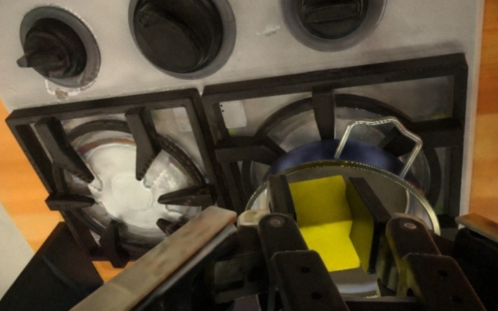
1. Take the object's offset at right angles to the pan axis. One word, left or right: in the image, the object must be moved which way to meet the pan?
right
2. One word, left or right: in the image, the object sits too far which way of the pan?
left
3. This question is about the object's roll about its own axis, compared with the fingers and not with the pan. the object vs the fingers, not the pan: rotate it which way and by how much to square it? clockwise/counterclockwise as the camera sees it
clockwise, 14°
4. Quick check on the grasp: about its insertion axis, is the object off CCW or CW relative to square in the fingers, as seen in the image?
CCW
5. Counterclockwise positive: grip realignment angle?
-14°
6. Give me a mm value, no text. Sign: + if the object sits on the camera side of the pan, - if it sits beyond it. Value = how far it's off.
31.1
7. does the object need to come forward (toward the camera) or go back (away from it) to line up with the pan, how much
back, 31.1 mm
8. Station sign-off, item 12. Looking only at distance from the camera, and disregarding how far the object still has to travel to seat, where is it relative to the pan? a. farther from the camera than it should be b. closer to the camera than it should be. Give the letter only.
b
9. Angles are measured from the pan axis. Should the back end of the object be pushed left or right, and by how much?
Left, 12°
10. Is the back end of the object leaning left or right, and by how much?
Right, 12°
